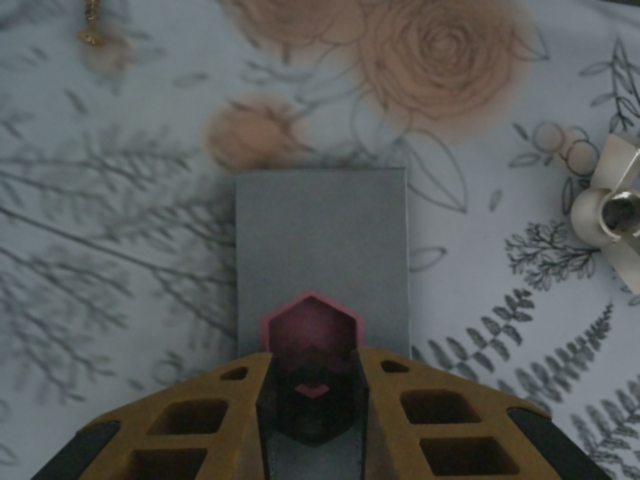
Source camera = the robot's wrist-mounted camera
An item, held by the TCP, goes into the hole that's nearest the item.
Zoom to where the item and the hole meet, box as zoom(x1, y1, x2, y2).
zoom(150, 180, 450, 480)
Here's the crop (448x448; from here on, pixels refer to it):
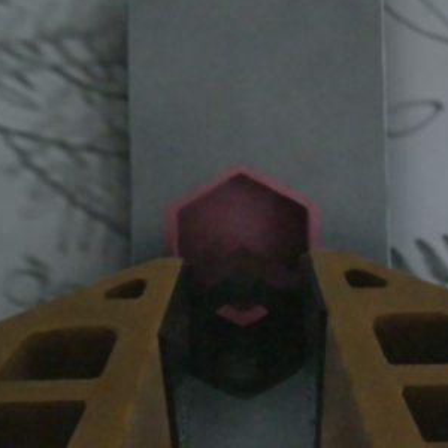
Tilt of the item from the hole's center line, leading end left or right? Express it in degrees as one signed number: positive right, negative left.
-0.6
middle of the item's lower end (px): [243, 304]
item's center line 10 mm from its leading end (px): [242, 336]
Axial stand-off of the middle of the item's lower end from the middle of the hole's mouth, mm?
Hard to tell when looking along the axis: roughly 0 to 8 mm. A side view would help.
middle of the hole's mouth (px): [242, 249]
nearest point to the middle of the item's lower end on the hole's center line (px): [241, 251]
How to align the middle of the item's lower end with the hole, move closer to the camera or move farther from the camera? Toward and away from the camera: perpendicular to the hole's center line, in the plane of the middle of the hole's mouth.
closer
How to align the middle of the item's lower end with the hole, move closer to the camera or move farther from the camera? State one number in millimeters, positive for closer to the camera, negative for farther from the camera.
8.3
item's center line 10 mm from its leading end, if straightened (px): [242, 328]
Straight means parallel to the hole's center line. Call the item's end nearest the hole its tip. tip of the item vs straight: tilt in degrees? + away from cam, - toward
-6.8°
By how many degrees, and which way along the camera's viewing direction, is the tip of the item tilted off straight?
6.8° toward the camera
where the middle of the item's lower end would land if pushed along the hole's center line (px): [243, 302]
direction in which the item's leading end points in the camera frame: [-0.01, -0.11, 0.99]
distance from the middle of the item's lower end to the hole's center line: 8.4 mm
